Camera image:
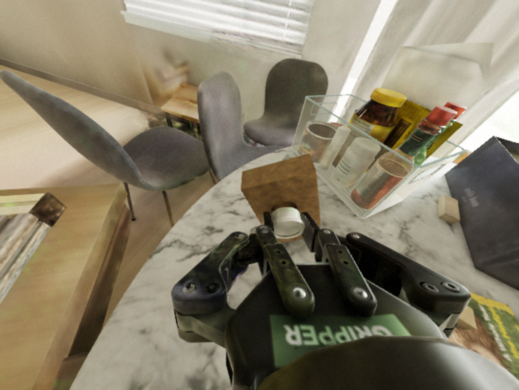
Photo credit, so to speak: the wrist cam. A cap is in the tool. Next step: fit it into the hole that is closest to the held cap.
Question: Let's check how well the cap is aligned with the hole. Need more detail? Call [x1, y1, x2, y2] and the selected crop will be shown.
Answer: [240, 160, 340, 260]
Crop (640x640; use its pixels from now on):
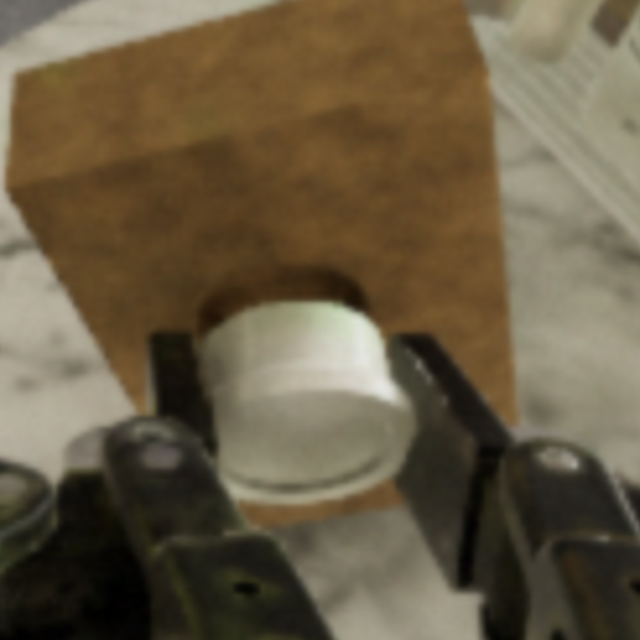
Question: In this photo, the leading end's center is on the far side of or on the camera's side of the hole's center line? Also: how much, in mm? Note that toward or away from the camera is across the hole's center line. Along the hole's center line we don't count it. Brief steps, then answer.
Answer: Leading end at (288, 354), hole at (283, 319)
Gap along the axis ≈ 17.1 mm
Pushed straight in, it lands at (276, 270)
Its miss has a component of 50.2 px towards the camera
Scale that way ≈ 3.52 px/mm
Offset = 50.2 / 3.52 = 14.3 mm
So: 14.3 mm to the camera's side
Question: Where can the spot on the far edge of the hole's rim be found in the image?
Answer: (290, 367)
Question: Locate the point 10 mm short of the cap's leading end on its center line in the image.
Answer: (296, 410)
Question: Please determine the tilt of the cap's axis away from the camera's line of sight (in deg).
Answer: 57
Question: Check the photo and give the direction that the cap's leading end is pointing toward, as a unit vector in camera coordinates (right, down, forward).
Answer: [-0.02, -0.76, 0.65]
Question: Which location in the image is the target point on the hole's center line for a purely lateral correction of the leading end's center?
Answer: (295, 403)
